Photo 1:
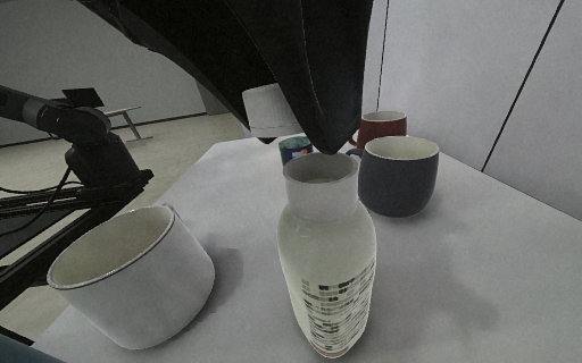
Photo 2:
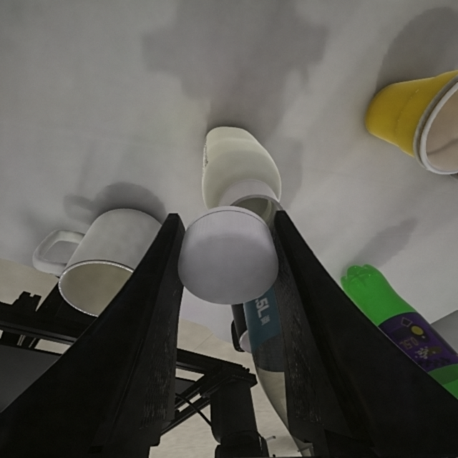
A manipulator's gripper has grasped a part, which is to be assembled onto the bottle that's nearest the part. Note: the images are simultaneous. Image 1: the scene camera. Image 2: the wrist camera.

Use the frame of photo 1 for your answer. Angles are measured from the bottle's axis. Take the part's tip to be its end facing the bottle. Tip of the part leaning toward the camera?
Yes

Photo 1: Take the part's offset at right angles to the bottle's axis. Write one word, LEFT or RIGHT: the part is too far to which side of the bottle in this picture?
LEFT

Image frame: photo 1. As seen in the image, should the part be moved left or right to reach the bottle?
Right

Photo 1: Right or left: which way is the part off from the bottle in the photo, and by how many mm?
Left, 9.6 mm

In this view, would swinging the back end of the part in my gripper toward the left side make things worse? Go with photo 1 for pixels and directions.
Yes

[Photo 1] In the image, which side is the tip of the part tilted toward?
Right

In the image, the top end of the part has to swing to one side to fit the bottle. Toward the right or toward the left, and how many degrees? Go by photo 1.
Toward the right, 2.2°

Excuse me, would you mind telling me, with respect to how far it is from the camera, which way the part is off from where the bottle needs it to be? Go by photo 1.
Too far from the camera

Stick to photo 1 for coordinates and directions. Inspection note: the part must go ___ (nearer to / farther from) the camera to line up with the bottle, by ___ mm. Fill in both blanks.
Nearer to, 11.2 mm
